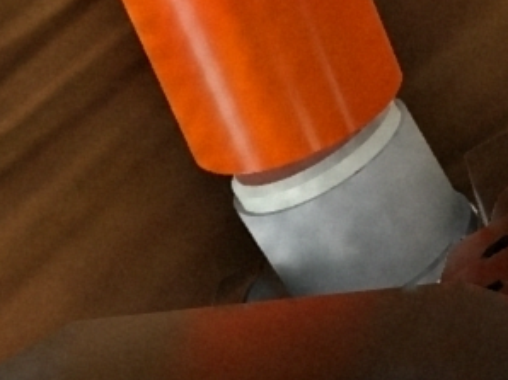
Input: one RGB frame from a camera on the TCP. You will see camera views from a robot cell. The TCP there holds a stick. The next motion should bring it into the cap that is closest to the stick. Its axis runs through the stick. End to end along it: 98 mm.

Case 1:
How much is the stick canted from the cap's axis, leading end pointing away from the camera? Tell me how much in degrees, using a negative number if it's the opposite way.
1.8

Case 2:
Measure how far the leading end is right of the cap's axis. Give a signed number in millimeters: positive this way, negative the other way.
-0.1

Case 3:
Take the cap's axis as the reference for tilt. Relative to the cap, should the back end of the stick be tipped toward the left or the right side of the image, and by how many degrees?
Toward the left side, 7.7 degrees
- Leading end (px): (306, 133)
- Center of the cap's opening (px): (298, 114)
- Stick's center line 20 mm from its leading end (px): (384, 260)
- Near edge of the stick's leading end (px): (319, 164)
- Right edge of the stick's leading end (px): (385, 86)
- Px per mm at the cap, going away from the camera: 2.9
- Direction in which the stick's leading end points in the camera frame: [-0.49, -0.82, -0.30]
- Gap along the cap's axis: 2.6 mm
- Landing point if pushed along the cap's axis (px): (298, 115)
